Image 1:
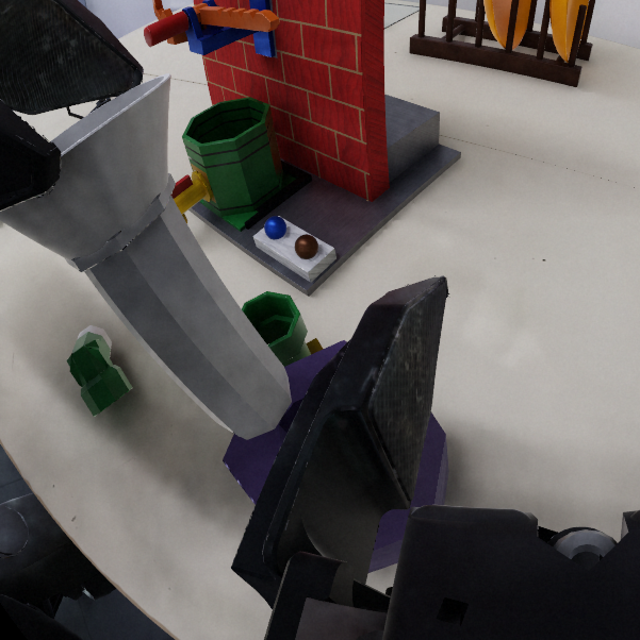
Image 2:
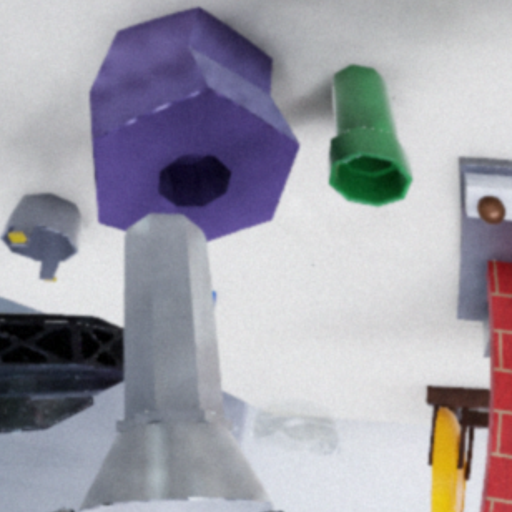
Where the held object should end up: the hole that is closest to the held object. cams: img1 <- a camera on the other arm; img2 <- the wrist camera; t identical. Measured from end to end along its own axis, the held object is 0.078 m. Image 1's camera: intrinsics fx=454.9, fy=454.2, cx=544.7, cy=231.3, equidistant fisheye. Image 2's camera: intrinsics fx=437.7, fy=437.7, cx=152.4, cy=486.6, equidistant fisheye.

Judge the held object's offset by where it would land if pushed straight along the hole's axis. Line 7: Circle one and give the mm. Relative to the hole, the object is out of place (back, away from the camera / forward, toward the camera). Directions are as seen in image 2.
Forward, toward the camera, 4.6 mm
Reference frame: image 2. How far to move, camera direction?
4.6 mm away from the camera.
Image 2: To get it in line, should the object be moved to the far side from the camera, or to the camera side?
To the far side from the camera, 4.6 mm.
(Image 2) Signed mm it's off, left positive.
13.0 mm
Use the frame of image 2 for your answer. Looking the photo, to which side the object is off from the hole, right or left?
Left
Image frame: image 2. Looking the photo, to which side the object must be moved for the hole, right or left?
Right
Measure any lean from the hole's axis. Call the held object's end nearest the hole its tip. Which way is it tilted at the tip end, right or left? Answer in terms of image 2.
right
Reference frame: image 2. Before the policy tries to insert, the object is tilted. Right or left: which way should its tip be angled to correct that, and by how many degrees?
Left, 5 degrees
